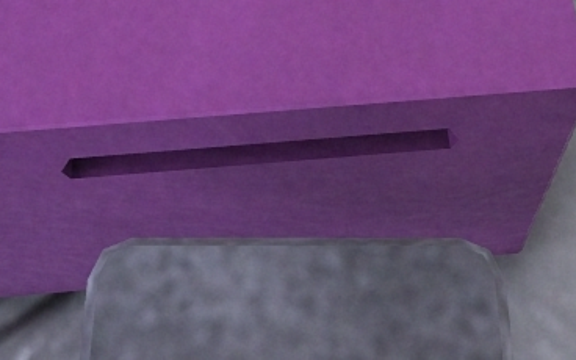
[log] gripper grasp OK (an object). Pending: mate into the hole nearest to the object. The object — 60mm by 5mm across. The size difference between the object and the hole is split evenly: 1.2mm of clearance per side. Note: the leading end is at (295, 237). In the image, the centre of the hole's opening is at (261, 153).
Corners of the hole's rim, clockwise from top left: (56, 159), (460, 127), (455, 148), (64, 179)
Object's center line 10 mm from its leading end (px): (295, 308)
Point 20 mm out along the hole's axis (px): (270, 283)
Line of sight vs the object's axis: 73 degrees
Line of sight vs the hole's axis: 66 degrees
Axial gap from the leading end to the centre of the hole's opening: 1.43 cm
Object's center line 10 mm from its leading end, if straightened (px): (302, 307)
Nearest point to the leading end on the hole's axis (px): (267, 244)
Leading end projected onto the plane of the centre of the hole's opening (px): (288, 146)

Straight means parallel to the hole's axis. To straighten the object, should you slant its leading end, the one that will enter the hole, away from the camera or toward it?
away

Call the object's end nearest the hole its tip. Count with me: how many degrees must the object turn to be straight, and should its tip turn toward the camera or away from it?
3 degrees, away from the camera.

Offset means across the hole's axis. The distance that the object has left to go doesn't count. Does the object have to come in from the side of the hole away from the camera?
No

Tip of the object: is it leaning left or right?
Right.
